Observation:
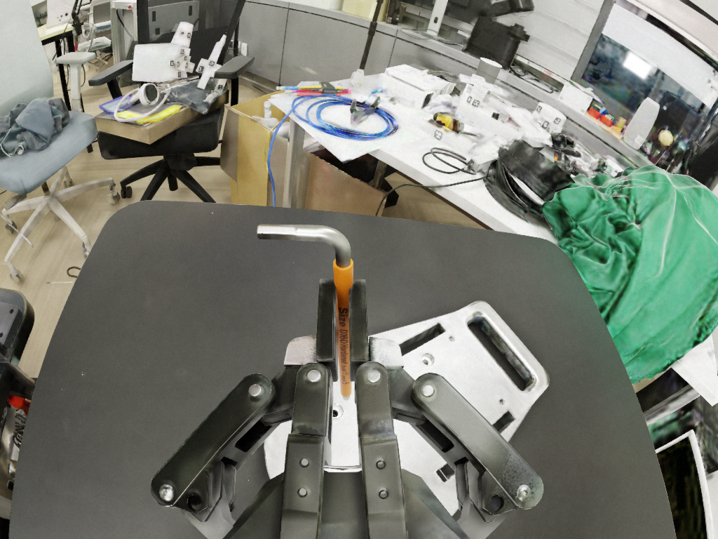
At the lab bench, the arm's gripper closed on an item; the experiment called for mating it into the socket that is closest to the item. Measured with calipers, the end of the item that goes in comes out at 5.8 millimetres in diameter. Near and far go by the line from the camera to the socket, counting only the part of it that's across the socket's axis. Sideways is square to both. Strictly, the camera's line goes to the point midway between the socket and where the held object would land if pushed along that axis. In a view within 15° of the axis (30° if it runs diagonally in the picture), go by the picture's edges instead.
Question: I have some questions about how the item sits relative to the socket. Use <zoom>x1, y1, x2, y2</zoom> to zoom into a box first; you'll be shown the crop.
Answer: <zoom>290, 340, 390, 440</zoom>
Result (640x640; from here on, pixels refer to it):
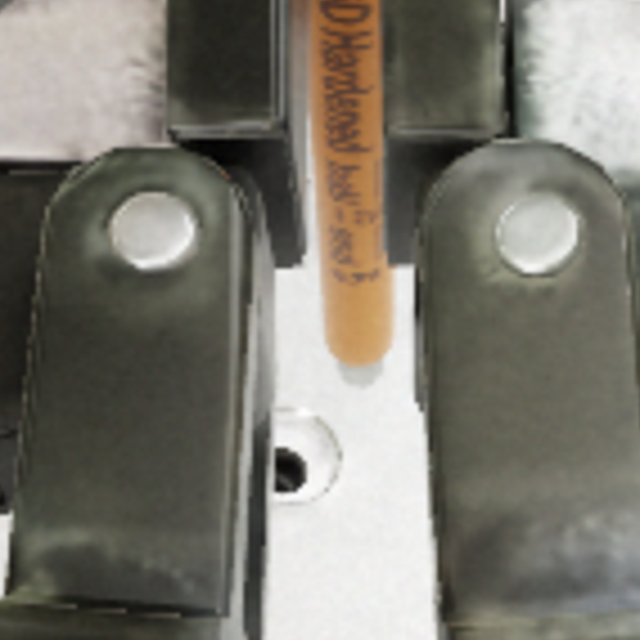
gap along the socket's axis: 30.4 mm
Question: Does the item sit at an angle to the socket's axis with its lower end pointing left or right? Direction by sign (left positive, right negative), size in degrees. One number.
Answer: -10
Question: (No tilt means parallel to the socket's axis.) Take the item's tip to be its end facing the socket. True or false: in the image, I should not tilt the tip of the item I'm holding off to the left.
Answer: False
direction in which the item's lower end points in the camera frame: [-0.02, 0.67, 0.74]
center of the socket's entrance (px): (289, 455)
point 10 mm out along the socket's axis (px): (301, 430)
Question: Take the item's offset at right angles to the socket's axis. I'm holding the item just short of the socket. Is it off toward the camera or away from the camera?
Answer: It's off away from the camera.
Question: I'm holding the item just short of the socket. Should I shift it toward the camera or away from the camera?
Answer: I should shift it toward the camera.
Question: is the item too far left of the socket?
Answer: no
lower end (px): (360, 371)
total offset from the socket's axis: 3.7 mm
